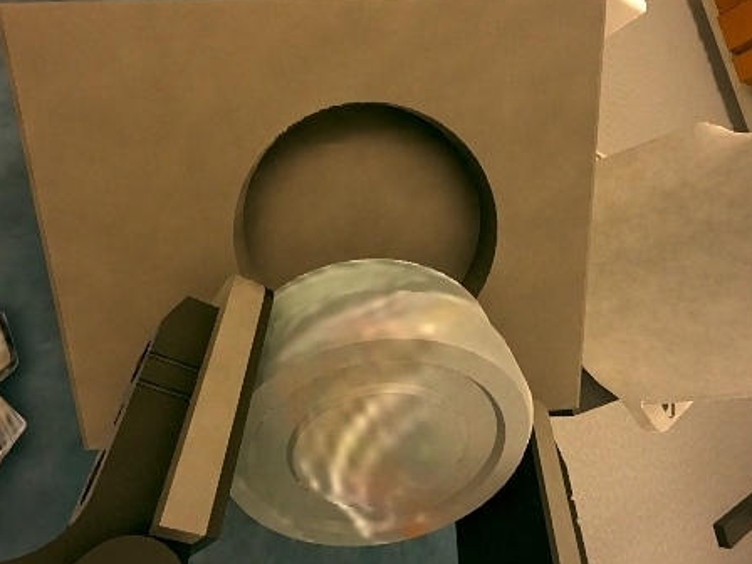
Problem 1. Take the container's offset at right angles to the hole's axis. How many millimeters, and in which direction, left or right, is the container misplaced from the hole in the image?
6 mm, left
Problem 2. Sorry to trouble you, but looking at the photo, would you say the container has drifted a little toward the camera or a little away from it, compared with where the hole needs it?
away
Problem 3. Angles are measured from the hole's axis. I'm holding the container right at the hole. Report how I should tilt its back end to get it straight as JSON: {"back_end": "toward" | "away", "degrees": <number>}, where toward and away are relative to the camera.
{"back_end": "toward", "degrees": 16}
